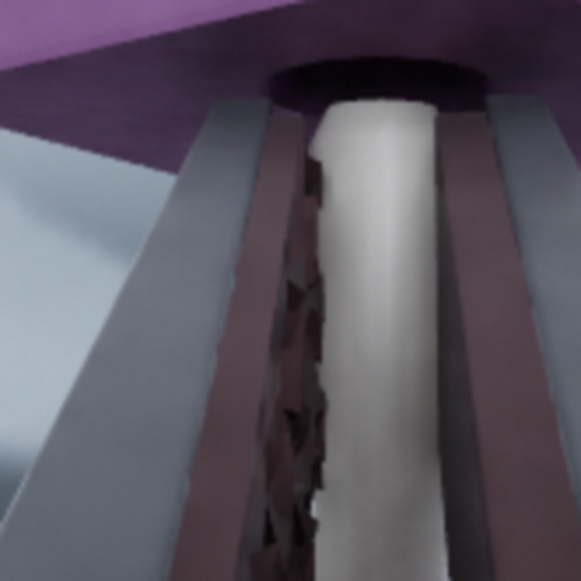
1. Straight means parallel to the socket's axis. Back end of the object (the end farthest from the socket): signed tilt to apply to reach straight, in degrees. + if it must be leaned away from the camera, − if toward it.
-6.5°
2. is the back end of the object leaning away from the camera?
yes
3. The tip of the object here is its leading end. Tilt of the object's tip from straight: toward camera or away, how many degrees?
Toward, 6.5°
